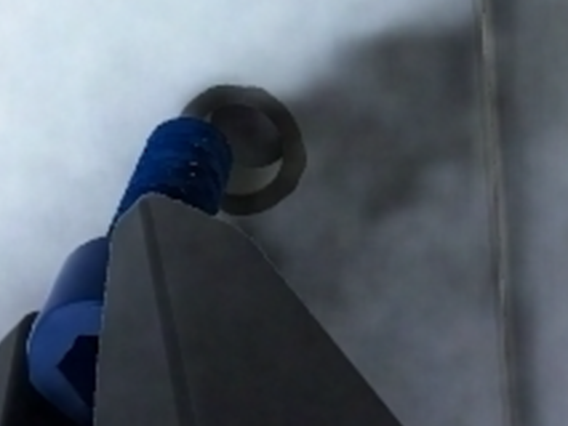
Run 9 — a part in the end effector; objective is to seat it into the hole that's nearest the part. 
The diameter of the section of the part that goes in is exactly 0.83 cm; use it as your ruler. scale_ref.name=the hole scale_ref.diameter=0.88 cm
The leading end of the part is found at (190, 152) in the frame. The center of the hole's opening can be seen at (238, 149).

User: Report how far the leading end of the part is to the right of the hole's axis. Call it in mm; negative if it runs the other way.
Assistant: -3.9
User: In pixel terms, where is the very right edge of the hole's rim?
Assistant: (283, 152)
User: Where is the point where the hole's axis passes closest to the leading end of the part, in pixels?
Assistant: (231, 160)
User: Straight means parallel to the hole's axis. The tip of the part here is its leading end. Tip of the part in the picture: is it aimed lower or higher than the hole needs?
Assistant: higher
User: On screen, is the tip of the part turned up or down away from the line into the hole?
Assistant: up
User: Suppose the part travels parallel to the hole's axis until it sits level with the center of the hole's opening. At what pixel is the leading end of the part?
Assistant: (198, 141)
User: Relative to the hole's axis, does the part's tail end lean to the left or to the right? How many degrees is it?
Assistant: Left, 2 degrees
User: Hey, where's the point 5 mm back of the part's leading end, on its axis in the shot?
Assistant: (178, 183)
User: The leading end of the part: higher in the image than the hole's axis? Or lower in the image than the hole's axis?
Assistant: Higher
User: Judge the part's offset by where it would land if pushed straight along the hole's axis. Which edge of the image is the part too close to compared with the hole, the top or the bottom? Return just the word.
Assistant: top
